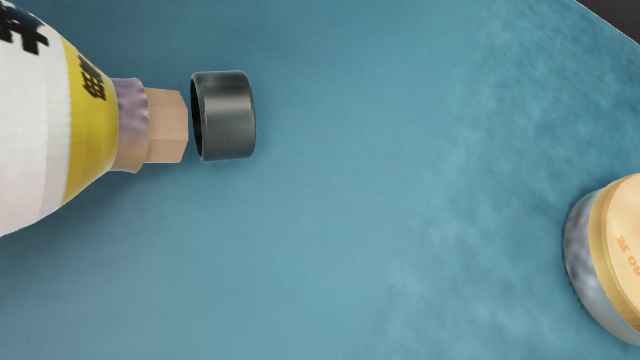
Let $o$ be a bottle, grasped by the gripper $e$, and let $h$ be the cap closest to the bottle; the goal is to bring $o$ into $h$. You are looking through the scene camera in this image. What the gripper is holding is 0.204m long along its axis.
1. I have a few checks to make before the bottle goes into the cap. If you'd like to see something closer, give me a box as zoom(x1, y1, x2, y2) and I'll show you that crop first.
zoom(0, 0, 250, 250)
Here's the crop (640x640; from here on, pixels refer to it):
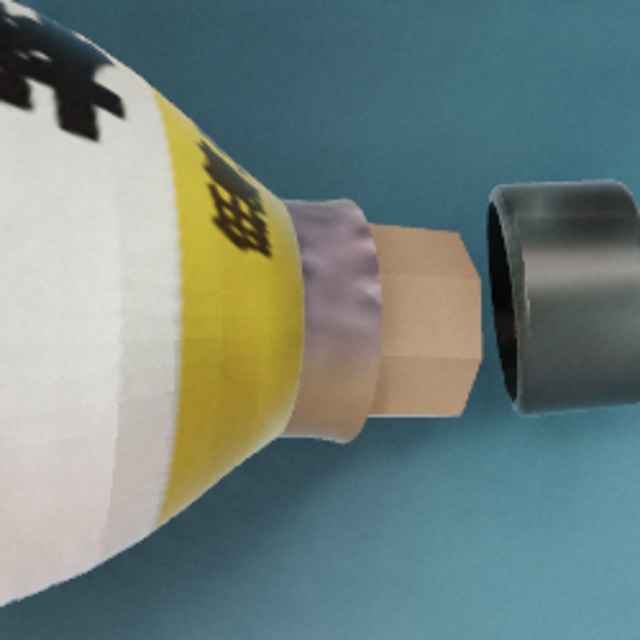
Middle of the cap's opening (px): (502, 303)
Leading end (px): (445, 327)
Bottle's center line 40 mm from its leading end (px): (80, 309)
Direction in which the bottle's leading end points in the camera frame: [0.78, -0.02, 0.63]
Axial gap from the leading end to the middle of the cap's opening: 7 mm
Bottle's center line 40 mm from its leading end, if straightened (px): (88, 354)
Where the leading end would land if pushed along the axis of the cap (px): (503, 322)
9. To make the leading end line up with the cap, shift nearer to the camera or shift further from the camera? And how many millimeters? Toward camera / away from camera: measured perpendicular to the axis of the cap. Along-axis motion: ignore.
Unclear from this view: probably between 4 mm nearer and 10 mm further. I'd look again from closer, or from another side.
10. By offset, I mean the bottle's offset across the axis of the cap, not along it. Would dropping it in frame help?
No
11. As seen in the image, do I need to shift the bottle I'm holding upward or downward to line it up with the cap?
upward
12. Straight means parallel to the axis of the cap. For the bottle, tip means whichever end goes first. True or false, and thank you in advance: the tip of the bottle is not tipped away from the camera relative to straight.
False
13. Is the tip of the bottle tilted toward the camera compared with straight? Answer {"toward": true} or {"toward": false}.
{"toward": false}
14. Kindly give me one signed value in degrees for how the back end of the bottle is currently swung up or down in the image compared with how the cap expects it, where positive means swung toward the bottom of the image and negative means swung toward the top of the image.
-7.1°
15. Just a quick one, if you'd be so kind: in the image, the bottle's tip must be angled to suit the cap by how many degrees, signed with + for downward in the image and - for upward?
-7.1°
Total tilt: 19.5°
